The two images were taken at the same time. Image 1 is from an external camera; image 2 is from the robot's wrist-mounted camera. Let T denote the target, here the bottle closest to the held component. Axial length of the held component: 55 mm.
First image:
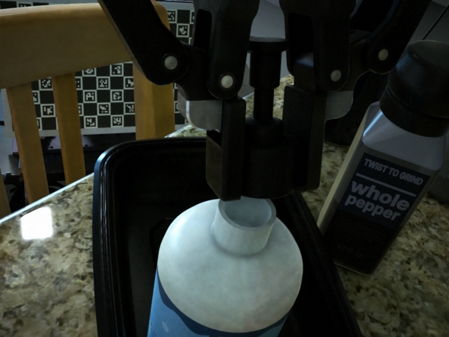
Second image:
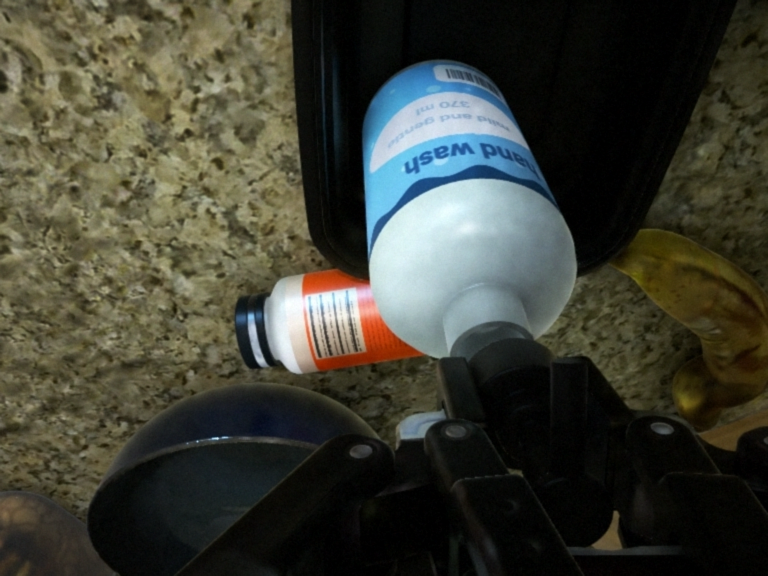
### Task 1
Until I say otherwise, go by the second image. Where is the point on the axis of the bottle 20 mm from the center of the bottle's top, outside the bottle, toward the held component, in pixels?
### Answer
[507, 408]
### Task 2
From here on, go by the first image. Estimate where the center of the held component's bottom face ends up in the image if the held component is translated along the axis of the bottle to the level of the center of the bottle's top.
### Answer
[253, 206]
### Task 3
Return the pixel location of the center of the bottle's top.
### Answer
[247, 208]
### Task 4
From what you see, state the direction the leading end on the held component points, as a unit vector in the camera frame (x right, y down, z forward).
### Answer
[-0.01, 0.93, 0.37]
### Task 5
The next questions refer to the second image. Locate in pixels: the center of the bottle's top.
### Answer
[492, 353]
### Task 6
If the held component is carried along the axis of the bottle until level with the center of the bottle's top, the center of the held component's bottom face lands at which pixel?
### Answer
[502, 351]
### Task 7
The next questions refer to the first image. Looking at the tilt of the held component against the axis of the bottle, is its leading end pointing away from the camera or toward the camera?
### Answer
Toward
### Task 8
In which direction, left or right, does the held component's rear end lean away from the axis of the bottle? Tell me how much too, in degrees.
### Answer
Left, 13.5 deg
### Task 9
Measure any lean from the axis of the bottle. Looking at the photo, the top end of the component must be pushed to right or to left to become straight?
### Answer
right
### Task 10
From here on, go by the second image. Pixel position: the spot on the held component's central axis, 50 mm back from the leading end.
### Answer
[563, 500]
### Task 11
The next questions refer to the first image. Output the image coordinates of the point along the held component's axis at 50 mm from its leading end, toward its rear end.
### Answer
[266, 54]
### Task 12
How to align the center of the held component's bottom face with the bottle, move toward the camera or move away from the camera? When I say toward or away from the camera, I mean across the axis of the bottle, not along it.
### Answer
Toward
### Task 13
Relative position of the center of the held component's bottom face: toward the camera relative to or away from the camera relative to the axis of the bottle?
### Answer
Away
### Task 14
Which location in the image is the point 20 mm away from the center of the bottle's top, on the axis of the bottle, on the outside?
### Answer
[258, 172]
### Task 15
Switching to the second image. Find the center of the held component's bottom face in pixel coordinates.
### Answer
[512, 385]
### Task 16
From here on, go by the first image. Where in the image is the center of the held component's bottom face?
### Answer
[260, 184]
